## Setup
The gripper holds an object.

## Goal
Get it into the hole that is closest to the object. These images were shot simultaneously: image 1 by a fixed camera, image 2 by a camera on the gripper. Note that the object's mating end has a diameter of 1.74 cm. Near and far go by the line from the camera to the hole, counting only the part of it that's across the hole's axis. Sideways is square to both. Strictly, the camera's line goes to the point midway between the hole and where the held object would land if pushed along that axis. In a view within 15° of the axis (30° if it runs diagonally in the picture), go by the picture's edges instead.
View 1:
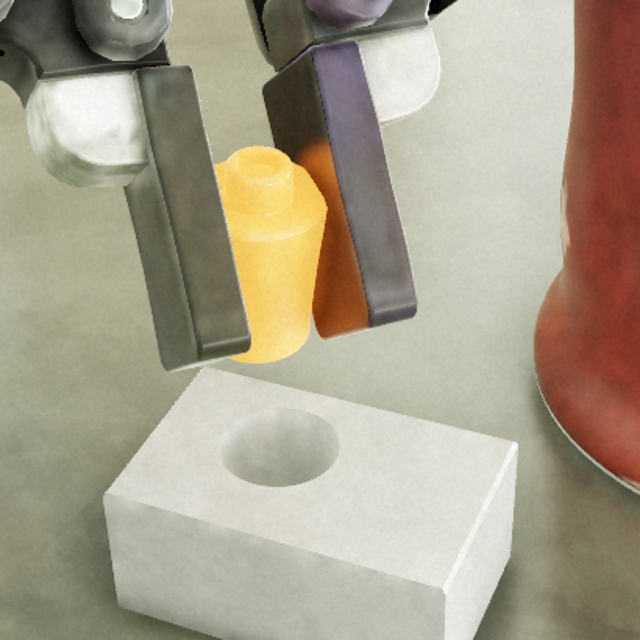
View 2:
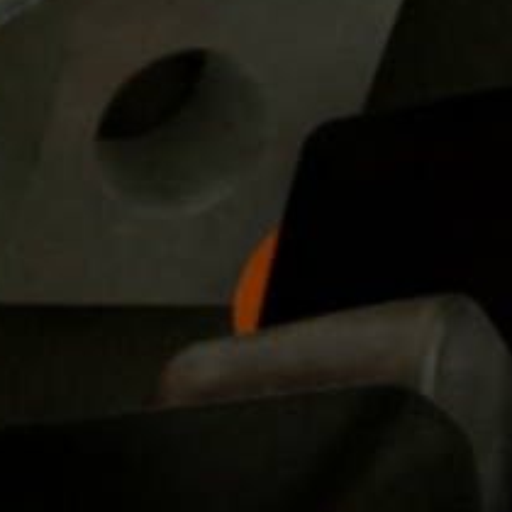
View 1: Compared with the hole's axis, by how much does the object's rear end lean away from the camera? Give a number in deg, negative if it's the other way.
-6.4
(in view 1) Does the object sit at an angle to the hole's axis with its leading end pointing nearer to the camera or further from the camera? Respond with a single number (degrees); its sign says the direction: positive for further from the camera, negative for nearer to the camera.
6.4
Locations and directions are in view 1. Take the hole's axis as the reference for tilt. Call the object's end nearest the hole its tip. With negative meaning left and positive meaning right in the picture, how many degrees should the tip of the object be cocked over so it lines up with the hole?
3.7°
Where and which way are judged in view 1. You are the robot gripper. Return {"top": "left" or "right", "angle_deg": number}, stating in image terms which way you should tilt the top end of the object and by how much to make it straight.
{"top": "left", "angle_deg": 3.7}
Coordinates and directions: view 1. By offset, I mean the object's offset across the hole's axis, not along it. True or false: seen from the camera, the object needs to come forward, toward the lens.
False
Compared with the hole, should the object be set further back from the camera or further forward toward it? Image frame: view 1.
Further back
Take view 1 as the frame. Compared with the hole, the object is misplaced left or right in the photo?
Left
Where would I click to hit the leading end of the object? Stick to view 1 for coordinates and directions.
[255, 325]
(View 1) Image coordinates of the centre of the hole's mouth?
[279, 446]
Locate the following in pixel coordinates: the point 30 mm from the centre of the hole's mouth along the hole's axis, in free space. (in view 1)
[271, 282]
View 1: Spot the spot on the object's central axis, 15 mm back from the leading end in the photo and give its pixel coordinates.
[257, 243]
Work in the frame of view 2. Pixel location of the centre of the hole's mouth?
[185, 136]
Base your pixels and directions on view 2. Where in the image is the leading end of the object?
[314, 287]
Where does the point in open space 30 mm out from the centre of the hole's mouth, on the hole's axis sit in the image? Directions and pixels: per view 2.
[330, 313]
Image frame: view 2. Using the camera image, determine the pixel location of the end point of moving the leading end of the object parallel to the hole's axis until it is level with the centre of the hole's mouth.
[203, 153]
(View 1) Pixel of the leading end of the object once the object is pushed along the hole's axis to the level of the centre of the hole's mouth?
[262, 453]
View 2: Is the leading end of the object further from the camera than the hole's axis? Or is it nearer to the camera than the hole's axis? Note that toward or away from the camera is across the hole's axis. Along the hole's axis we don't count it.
Further
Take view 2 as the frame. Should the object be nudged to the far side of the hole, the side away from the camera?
No
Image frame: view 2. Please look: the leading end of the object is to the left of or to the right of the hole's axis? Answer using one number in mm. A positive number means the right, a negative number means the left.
0.3
